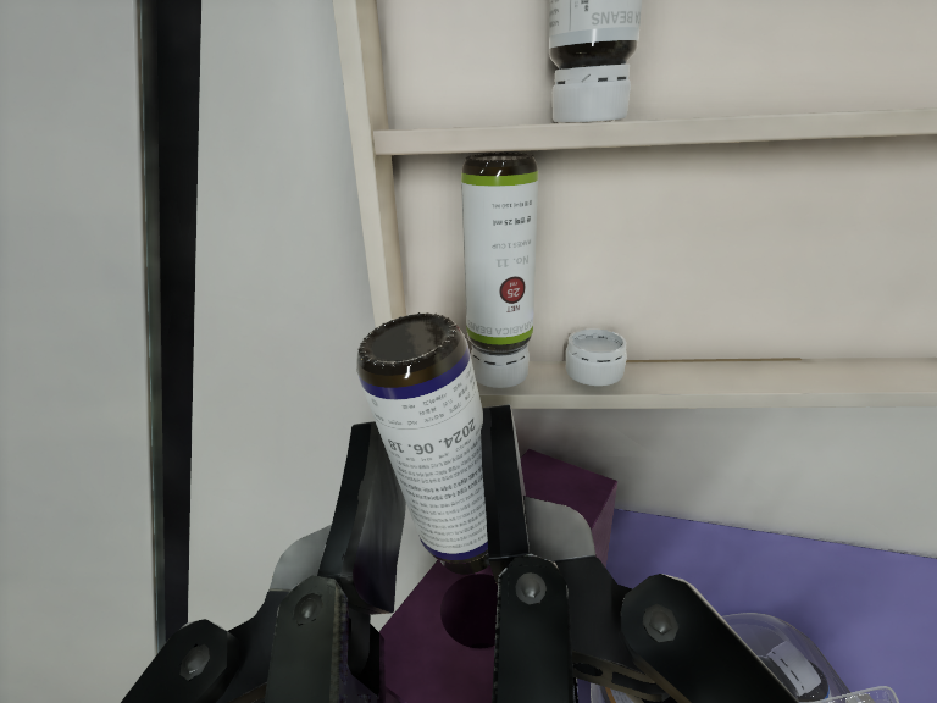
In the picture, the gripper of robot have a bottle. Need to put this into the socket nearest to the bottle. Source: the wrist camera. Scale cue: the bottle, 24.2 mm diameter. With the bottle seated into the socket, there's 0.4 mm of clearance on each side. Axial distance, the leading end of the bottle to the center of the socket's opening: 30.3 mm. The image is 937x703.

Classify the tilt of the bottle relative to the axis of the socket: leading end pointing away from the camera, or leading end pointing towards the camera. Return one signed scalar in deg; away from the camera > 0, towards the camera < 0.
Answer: 4.3
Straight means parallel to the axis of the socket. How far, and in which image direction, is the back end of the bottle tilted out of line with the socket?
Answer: 8.5° to the left
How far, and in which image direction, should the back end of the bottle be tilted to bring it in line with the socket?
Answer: 8.5° to the right
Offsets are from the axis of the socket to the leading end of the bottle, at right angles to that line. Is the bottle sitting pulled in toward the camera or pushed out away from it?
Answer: Pulled in toward the camera, 1.0 mm.
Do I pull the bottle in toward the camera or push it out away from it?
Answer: Push it out away from the camera, 1.0 mm.
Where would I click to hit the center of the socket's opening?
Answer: (479, 608)
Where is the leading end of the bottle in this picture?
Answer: (468, 544)
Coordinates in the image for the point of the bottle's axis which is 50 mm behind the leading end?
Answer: (428, 410)
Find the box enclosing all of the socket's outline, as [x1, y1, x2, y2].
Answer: [440, 573, 519, 648]
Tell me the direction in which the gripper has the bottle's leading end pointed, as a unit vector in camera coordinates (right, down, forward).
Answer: [0.19, 0.83, 0.53]
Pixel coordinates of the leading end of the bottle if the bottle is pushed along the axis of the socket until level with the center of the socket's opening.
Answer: (472, 612)
